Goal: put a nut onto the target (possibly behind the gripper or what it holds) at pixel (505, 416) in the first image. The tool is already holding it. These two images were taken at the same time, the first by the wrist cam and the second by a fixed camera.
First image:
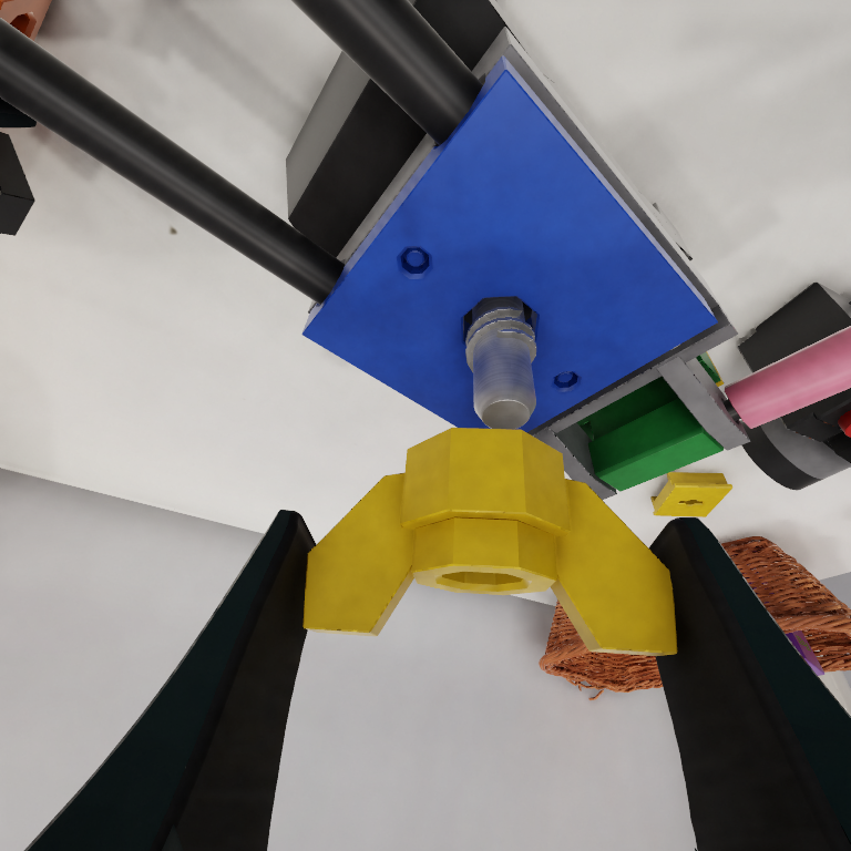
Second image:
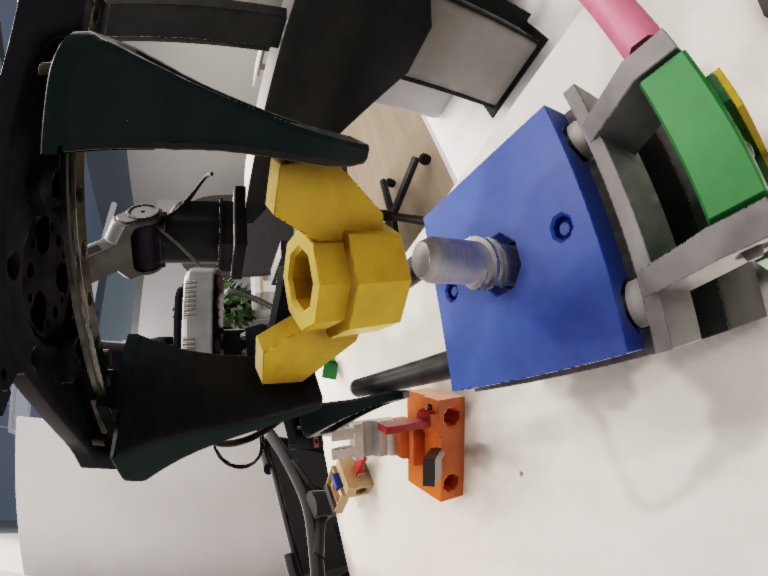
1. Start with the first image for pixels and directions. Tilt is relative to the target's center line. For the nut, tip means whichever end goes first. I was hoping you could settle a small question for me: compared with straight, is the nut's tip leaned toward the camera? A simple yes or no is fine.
Yes

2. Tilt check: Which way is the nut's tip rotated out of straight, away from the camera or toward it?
The tip is rotated 9.0° toward the camera.

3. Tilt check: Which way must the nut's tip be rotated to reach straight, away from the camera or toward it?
The tip must be rotated 9.0° away from the camera.

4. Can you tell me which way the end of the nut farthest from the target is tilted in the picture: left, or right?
Left

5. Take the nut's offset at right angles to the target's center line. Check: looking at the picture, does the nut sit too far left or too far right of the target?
Too far left

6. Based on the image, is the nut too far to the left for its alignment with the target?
Yes

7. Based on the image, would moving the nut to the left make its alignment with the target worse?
Yes
